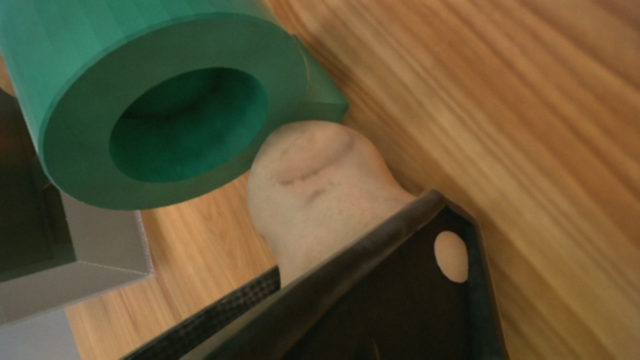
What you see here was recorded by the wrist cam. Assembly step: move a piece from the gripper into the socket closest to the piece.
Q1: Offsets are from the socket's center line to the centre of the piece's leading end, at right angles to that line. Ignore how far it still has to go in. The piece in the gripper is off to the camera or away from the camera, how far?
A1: Away from the camera, 14.7 mm.
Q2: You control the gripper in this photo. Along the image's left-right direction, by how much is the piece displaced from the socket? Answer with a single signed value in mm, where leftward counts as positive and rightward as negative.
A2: -15.5 mm
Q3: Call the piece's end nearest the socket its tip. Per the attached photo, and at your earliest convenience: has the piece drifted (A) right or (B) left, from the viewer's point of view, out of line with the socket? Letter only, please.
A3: A
